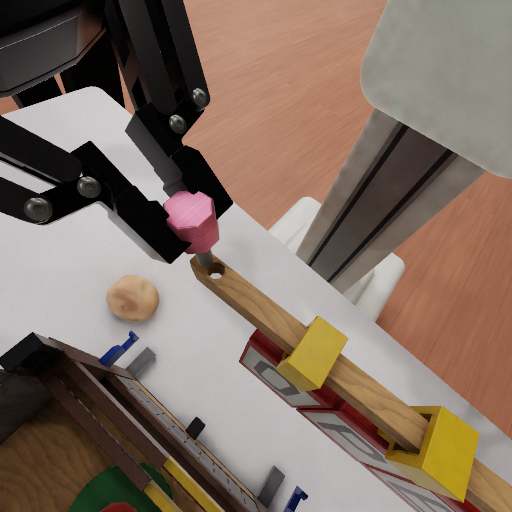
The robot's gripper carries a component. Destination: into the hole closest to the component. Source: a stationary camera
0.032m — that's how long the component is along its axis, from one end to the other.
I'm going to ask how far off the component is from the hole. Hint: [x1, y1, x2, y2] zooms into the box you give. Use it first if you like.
[160, 200, 260, 300]
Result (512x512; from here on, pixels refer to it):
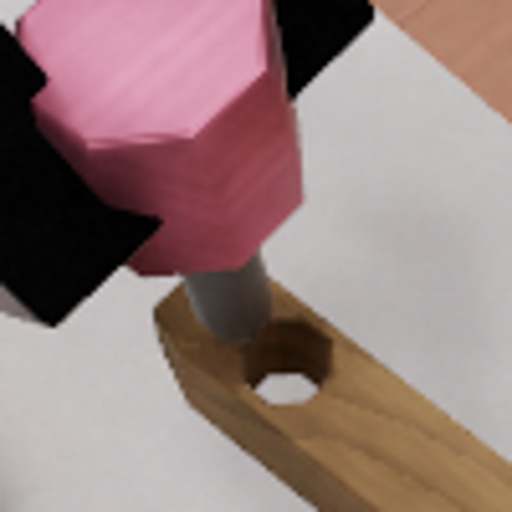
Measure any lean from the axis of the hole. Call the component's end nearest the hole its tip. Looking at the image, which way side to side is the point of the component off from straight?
Right
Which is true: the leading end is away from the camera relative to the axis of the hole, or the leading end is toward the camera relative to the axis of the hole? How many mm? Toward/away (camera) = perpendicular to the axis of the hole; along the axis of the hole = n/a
Away, 1.3 mm
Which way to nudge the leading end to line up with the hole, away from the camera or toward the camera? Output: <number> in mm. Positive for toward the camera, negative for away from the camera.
1.3
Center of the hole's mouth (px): (286, 361)
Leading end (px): (245, 331)
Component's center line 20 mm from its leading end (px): (188, 173)
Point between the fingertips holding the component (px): (184, 181)
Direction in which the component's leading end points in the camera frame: [0.01, 0.48, 0.88]
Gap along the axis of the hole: 2.2 mm
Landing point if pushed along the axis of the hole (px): (245, 345)
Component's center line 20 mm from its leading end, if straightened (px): (240, 172)
